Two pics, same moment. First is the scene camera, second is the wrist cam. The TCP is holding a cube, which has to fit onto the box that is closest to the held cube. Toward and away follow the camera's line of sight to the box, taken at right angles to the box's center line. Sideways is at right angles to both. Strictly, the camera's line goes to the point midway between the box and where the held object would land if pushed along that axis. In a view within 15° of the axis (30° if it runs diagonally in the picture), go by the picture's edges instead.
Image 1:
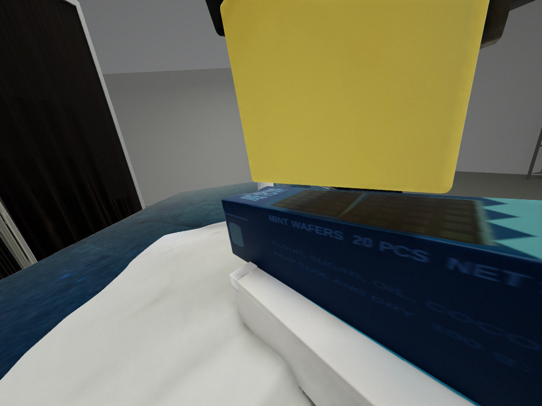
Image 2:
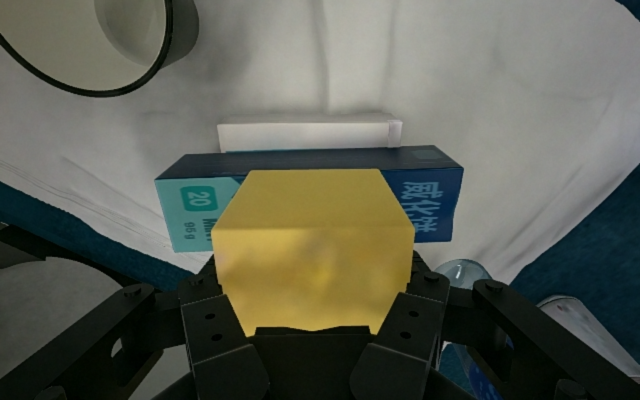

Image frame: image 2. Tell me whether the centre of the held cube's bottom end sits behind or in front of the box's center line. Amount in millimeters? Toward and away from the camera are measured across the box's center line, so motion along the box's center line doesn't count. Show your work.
Image 2: leading end at (315,226), box at (311,212)
Image 1: leading end at (349,167), box at (353,202)
Let g be the gap along the axis, d the offset away from image 2's camera, and s the offset to the right in image 2
s ≈ 2.2 mm
In image 2 it looks 8.0 mm out along the axis: 0.47 g + 0.88 d - 0.01 s = 8.0
In image 1 it looks 17.3 mm out along the axis: 0.96 g + 0.27 d + 0.1 s = 17.3
Solving: g = 17.9 mm, d = -0.5 mm
Answer: In front, 0.5 mm

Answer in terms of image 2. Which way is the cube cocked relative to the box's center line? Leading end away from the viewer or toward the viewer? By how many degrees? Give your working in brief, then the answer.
If it were straight, the cube would be seen about 31° from end-on
It's seen about 27° from end-on
Its tail end leans 31 - 27 = 4° toward the viewer, so its leading end points away from the viewer
Answer: Away, 4°

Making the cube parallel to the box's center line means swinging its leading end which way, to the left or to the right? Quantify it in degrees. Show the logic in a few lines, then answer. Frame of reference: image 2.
Leading end at (315,226)
50 mm back along its center line: (314,278)
If it were straight, that would be at (316,284)
The difference has a component of 1.4 px to the left
At about 2.27 px/mm, that's 1.4 / 2.27 = 0.6 mm
Its tail end leans asin(0.6 / 50) = 1° that way, so its leading end points to the right
Answer: Left, 1°
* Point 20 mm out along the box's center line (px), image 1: (354,163)
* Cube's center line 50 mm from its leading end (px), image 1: (348,43)
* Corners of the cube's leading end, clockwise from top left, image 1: (252,183), (322,160), (455,151), (450,196)
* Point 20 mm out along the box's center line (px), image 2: (311,229)
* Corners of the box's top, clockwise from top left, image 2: (152,179), (465,167), (452,242), (173,253)
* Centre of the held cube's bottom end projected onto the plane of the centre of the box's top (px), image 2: (314,212)
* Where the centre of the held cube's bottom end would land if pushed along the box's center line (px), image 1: (348,202)
